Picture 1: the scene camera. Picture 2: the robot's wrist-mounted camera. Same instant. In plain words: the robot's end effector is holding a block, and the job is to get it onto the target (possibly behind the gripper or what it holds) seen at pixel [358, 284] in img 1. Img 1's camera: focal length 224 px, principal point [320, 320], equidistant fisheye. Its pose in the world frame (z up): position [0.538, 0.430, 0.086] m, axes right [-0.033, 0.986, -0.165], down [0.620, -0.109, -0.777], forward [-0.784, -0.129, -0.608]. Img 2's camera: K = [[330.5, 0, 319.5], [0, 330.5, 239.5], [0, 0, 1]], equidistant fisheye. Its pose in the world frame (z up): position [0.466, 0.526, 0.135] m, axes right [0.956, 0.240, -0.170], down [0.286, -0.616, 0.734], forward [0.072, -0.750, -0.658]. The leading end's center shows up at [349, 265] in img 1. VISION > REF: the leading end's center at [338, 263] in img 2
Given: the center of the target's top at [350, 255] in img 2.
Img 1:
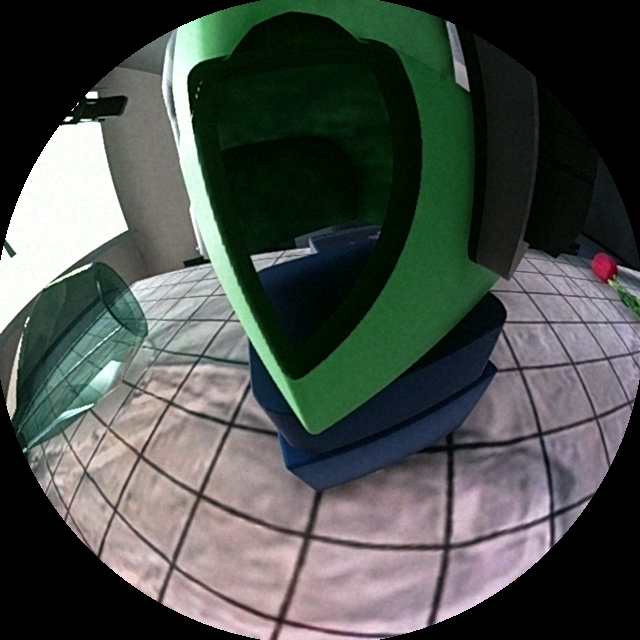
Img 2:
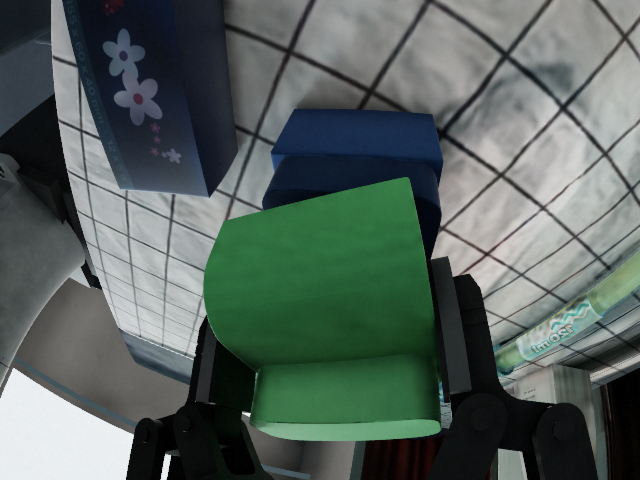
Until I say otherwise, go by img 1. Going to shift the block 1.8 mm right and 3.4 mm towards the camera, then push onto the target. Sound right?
Not yet. Tilt the block's rear end 3.9 degrees left and 4.0 degrees away from the camera, pivoting on its leading end. Roll it 16.5 degrees clockwise, as seen from its rear end. Then make that move, and slide it straight on.
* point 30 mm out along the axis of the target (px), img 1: [343, 164]
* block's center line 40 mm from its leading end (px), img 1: [338, 106]
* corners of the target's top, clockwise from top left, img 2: [255, 187], [447, 199], [417, 304], [284, 292]
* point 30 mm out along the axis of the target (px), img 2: [339, 327]
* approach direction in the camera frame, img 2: [0.17, -0.73, 0.66]
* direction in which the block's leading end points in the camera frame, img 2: [0.08, -0.71, 0.70]
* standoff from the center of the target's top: 4.0 mm
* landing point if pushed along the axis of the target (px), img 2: [339, 255]
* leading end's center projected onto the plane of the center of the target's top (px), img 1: [351, 278]
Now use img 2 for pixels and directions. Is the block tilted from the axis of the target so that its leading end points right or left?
left
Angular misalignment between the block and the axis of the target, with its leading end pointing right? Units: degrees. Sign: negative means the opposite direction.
-4.9
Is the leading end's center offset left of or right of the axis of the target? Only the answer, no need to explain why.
left
